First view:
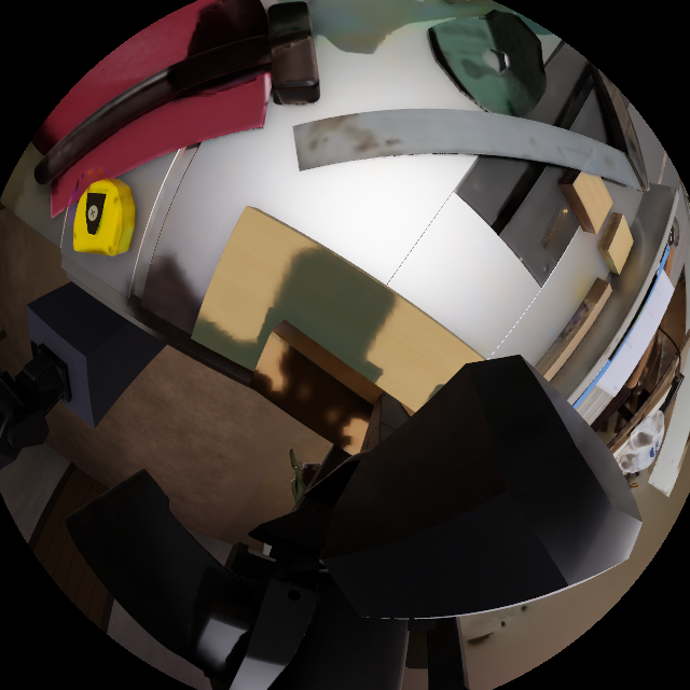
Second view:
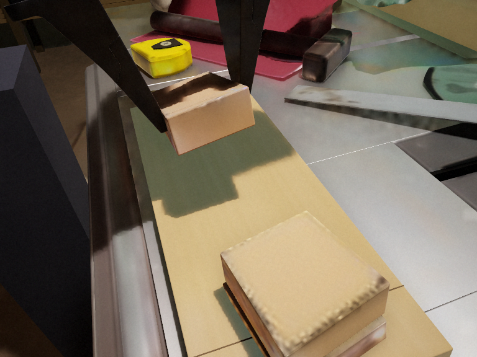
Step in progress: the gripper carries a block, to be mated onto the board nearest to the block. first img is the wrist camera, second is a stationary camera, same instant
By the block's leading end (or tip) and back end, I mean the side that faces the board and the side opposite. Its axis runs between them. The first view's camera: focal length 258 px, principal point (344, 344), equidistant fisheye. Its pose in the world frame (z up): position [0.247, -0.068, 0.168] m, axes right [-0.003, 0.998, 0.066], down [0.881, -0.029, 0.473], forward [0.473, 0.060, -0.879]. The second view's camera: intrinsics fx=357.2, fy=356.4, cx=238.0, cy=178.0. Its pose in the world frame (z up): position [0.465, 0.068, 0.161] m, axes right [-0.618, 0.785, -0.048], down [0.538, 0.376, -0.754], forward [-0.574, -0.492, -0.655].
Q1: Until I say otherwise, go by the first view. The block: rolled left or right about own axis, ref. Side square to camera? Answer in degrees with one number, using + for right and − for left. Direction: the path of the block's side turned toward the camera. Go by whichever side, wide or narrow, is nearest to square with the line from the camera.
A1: 7
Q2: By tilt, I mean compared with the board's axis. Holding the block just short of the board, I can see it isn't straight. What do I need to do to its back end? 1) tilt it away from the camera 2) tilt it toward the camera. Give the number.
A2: 1
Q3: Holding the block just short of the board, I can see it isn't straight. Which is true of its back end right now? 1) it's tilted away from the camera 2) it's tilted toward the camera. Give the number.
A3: 2
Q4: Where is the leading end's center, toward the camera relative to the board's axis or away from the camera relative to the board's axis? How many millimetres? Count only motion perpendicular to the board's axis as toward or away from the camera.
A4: toward, 8 mm
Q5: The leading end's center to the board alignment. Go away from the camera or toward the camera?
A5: away
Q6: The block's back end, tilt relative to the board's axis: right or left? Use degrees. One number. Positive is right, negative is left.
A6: -20
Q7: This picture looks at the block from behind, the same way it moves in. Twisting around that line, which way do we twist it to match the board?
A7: Clockwise.
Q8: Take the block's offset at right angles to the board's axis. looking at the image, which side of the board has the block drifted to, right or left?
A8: left
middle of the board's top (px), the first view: (372, 363)
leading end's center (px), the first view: (336, 390)
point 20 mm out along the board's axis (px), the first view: (376, 379)
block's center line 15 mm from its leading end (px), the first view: (327, 406)
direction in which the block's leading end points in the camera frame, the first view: [0.28, -0.42, 0.86]
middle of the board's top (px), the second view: (234, 184)
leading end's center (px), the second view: (199, 121)
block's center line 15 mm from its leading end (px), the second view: (190, 96)
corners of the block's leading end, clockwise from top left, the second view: (157, 120), (214, 97), (261, 122), (178, 157)
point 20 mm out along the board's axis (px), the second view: (232, 158)
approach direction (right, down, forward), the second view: [0.05, 0.75, 0.65]
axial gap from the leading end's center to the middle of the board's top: 34 mm
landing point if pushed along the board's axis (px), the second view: (206, 166)
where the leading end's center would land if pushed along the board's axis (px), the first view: (334, 360)
